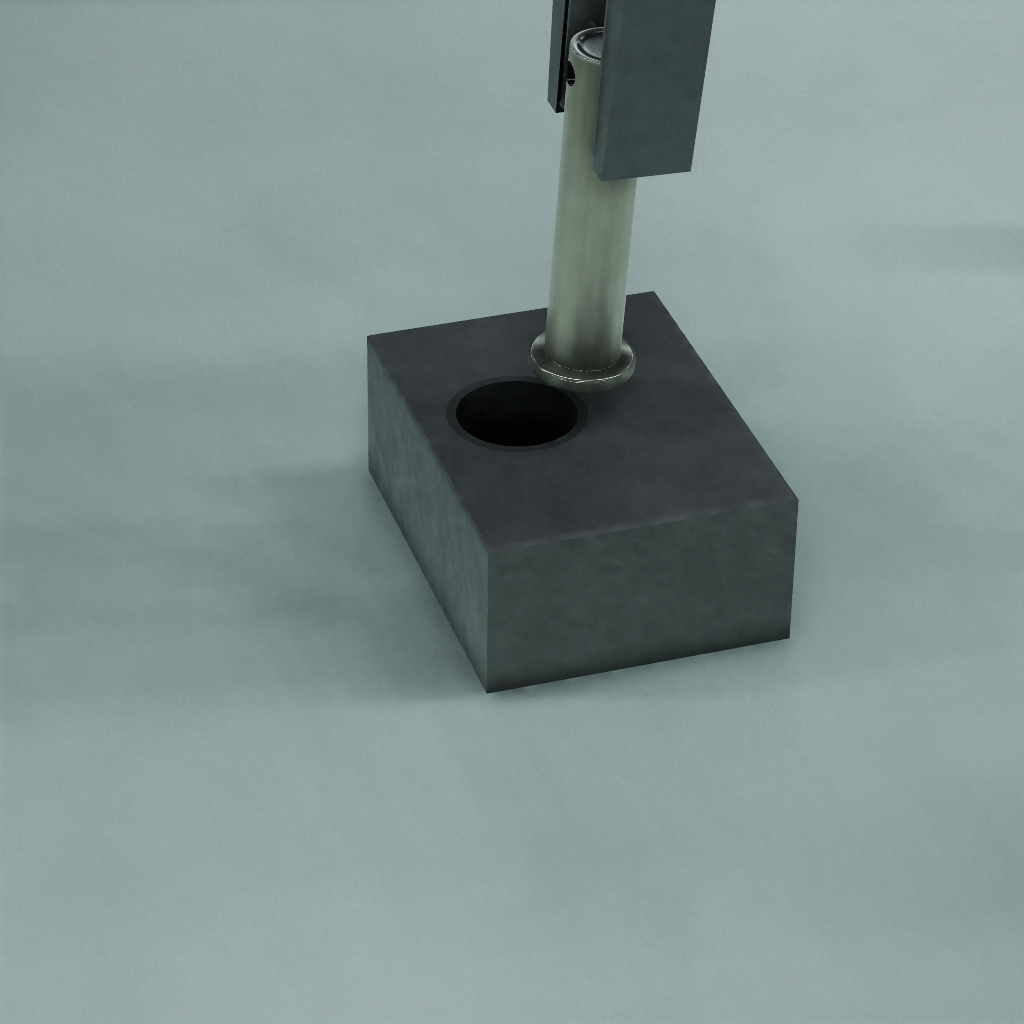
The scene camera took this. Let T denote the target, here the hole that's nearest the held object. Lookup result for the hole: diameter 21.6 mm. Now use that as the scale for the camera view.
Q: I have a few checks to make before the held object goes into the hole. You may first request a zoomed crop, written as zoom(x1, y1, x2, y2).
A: zoom(400, 120, 770, 490)
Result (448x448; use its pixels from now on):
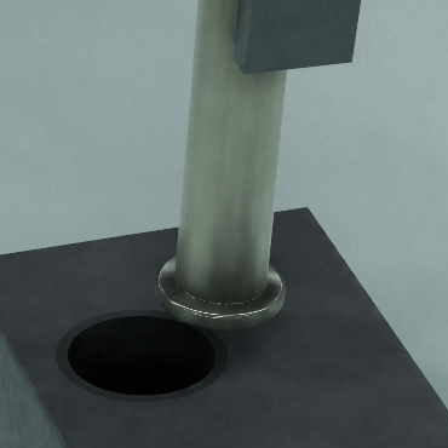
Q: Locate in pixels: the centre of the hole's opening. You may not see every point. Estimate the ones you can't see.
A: [141, 355]
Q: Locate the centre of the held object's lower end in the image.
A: [219, 296]
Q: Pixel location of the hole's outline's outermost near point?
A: [140, 395]
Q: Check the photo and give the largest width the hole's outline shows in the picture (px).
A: 148
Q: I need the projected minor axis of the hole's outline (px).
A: 79
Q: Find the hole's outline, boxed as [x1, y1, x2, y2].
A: [67, 316, 215, 395]
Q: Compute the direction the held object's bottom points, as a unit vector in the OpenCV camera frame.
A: [-0.06, 0.82, 0.57]
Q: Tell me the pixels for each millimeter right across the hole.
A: 6.9
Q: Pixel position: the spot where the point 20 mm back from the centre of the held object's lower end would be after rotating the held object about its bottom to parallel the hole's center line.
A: [222, 176]
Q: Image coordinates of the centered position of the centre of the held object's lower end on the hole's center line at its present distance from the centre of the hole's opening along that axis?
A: [142, 306]
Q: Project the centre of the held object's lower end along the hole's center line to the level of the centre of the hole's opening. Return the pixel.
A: [218, 344]
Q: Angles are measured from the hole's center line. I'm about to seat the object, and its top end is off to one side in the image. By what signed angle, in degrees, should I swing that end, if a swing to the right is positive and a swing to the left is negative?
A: -3°
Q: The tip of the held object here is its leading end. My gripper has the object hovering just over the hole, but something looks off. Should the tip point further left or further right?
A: Further right.
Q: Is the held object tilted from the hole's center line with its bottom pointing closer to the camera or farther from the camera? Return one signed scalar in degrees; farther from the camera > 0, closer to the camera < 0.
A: 1
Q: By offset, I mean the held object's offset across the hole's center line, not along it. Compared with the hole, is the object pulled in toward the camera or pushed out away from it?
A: Pushed out
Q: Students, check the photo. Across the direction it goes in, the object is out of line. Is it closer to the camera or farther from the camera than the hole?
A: Farther
